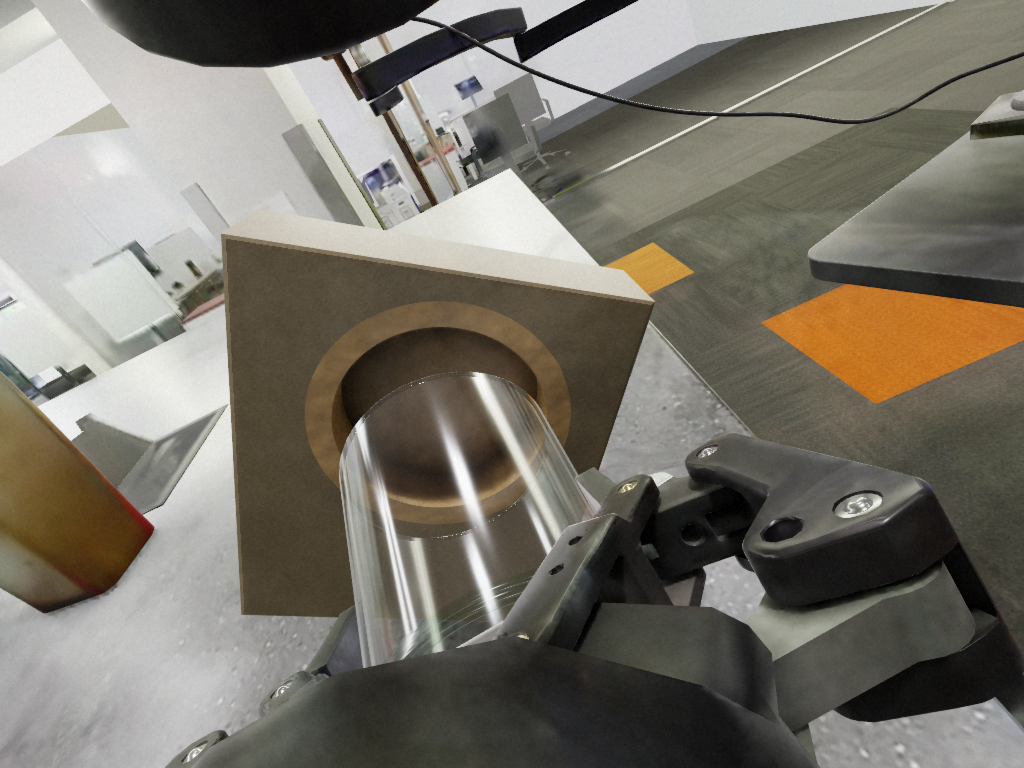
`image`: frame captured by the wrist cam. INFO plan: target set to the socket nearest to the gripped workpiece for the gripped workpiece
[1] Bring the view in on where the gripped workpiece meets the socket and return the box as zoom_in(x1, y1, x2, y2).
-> zoom_in(220, 250, 660, 690)
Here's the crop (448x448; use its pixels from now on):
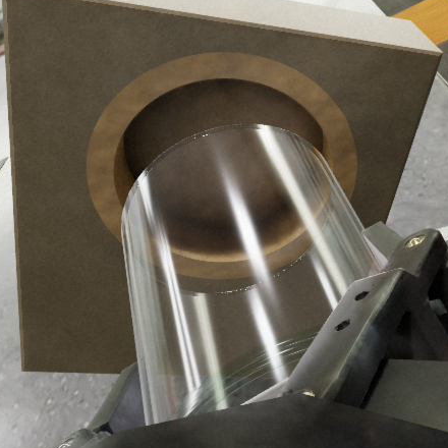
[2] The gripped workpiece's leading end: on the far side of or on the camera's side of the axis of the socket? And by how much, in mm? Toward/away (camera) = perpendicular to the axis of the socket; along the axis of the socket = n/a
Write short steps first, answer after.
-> Leading end at x=233, y=215, socket at x=226, y=178
Gap along the axis ≈ 8.9 mm
Pushed straight in, it lands at x=233, y=201
Its miss has a component of 23.2 px away from the camera
Scale that way ≈ 2.14 px/mm
Offset = 23.2 / 2.14 = 10.8 mm
So: 10.8 mm to the far side
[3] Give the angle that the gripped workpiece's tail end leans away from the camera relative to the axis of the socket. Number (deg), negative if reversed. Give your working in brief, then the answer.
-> If it were straight, the gripped workpiece would be seen about 37° from end-on
It's seen about 41° from end-on
Its tail end leans 41 - 37 = 4° away from the camera, so its leading end points towards the camera
So: +4
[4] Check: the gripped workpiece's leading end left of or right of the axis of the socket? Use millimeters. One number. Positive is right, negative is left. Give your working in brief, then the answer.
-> Leading end at x=233, y=215, socket at x=226, y=178
Gap along the axis ≈ 8.9 mm
Pushed straight in, it lands at x=233, y=201
Its miss has a component of 6.2 px right
Scale that way ≈ 2.6 px/mm
Offset = 6.2 / 2.6 = 2.4 mm
So: +2.4
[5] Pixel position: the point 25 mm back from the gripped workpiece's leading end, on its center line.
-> x=249, y=261
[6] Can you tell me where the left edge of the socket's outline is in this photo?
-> x=114, y=181
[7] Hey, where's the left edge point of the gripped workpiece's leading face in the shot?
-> x=121, y=234
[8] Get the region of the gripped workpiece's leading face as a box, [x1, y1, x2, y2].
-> [121, 122, 332, 293]
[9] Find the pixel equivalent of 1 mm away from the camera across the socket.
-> 2.2
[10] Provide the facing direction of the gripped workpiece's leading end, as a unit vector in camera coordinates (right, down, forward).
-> [-0.31, -0.51, 0.80]
